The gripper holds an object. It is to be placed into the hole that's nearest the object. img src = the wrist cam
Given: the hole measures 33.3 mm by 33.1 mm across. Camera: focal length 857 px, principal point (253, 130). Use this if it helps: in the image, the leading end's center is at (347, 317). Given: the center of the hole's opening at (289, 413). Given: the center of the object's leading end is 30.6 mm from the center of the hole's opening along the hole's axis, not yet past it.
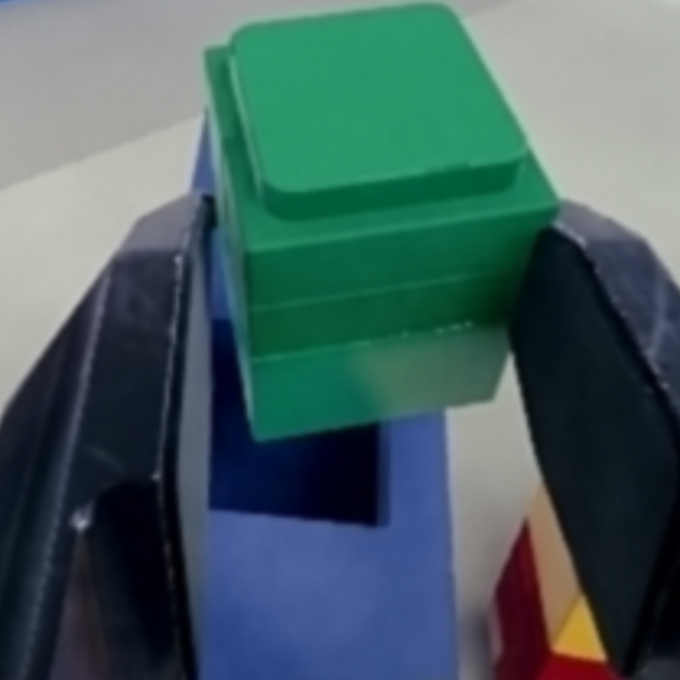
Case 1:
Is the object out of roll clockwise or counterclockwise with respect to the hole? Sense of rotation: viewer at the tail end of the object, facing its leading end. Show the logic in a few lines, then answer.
Across its leading end, its midline runs from (234, 335) to (456, 300)
Matched to the hole, that would run from (234, 308) to (462, 326)
So it's rolled about 16° counterclockwise
So: Counterclockwise
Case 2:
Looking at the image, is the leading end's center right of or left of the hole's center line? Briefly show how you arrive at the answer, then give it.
Leading end at (347, 317), hole at (289, 413)
Gap along the axis ≈ 30.6 mm
Pushed straight in, it lands at (338, 410)
Its miss has a component of 48.4 px right
Scale that way ≈ 6.03 px/mm
Offset = 48.4 / 6.03 = 8.0 mm
So: Right
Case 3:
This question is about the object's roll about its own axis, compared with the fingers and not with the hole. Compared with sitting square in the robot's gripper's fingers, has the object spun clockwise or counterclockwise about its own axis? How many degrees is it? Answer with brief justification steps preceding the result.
Across its leading end, its midline runs from (234, 335) to (456, 300)
Square in the fingers, that would run from (233, 320) to (461, 315)
So it's rolled about 9° counterclockwise
So: 9° counterclockwise
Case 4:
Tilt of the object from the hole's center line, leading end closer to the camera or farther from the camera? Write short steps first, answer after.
If it were straight, the object would be seen about 30° from end-on
It's seen about 34° from end-on
Its tail end leans 34 - 30 = 4° farther from the camera, so its leading end points closer to the camera
So: Closer
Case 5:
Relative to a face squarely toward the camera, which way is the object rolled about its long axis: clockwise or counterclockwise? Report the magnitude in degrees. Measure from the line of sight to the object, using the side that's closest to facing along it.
18° counterclockwise
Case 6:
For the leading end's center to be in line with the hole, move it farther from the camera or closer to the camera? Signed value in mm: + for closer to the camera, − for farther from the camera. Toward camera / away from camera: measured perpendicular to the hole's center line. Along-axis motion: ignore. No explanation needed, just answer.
1.2
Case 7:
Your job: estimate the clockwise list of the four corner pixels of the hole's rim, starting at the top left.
(205, 317), (390, 332), (390, 527), (174, 506)
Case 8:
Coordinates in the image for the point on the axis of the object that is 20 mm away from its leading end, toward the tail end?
(355, 225)
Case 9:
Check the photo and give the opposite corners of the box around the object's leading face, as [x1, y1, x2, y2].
[219, 216, 497, 443]
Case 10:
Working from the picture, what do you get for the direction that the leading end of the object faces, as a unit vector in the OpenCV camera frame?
[0.02, 0.72, 0.69]
